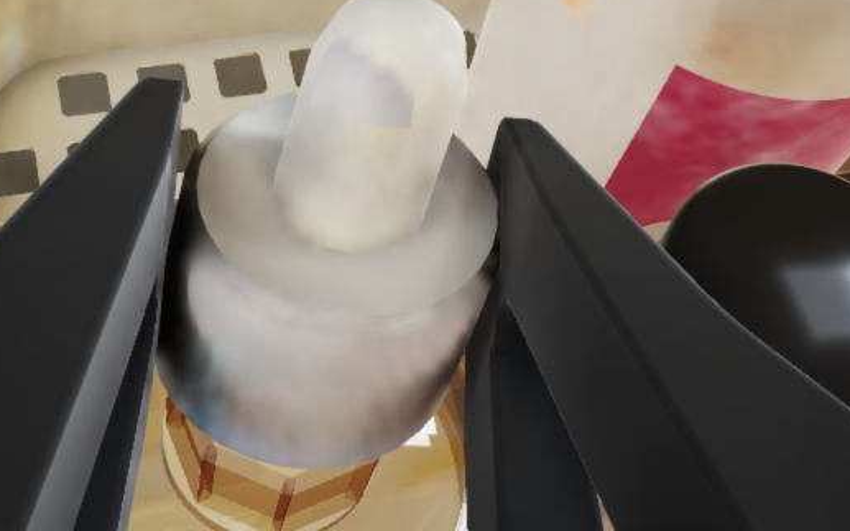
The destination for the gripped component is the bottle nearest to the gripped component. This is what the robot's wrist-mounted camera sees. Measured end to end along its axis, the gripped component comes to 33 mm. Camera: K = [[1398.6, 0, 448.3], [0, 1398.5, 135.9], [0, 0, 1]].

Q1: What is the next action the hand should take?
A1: Tilt the gripped component's upper end 15 degrees to the near side, pivoting on its lower end. Shift the gripped component 1 mm to the near side. Then slide it straight on.
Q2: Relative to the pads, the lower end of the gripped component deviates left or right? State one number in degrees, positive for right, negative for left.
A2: -1
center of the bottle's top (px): (290, 375)
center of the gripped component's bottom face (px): (306, 335)
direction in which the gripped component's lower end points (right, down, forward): [-0.20, 0.70, 0.69]
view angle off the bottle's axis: 21 degrees
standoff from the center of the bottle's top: 6 mm
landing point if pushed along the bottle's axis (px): (300, 359)
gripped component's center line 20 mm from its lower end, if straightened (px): (334, 225)
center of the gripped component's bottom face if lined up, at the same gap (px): (295, 350)
